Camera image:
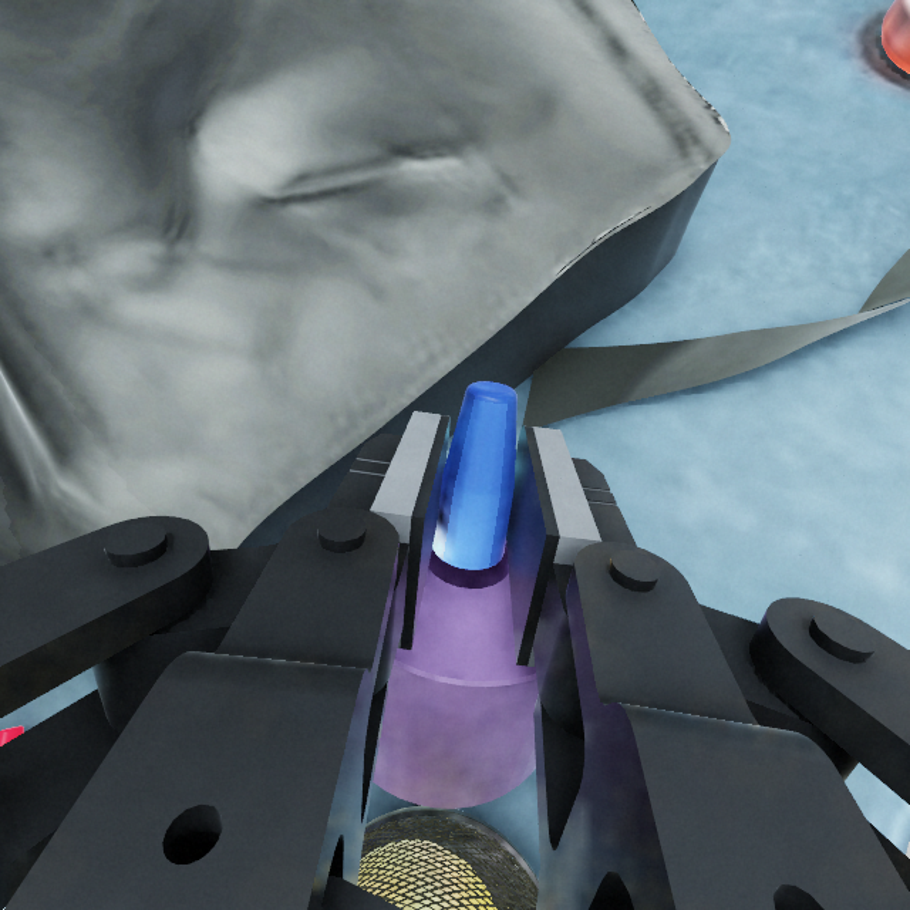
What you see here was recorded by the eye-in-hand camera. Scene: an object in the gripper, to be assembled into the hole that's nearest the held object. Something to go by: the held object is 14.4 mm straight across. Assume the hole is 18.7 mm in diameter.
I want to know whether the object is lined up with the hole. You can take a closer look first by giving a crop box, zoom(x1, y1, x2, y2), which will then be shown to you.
zoom(310, 280, 660, 630)
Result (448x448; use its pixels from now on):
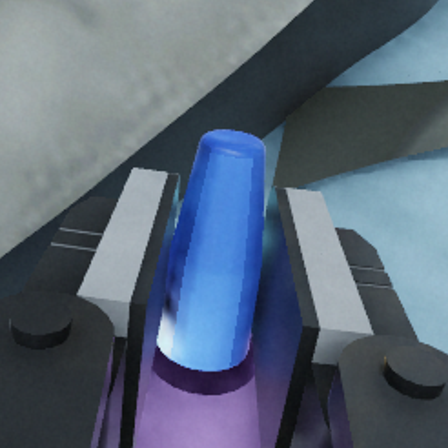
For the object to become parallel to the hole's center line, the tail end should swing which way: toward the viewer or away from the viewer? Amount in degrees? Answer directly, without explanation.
toward, 8 degrees
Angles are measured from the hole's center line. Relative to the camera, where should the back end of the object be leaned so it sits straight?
Toward the camera
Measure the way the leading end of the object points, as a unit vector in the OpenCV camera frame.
[-0.12, 0.90, 0.41]
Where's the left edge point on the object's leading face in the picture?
(156,335)
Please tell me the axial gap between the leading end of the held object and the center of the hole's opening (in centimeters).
0.40 cm
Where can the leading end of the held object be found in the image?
(202,343)
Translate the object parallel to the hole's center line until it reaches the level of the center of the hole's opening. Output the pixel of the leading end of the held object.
(198,361)
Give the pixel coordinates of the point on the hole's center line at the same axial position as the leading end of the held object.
(205,332)
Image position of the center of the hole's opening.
(202,350)
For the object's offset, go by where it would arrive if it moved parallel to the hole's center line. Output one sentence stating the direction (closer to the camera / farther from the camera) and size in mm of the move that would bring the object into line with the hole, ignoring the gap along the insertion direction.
Move it 2.6 mm farther from the camera.
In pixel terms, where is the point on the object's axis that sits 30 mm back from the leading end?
(230,162)
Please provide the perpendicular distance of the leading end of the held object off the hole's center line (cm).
0.26 cm
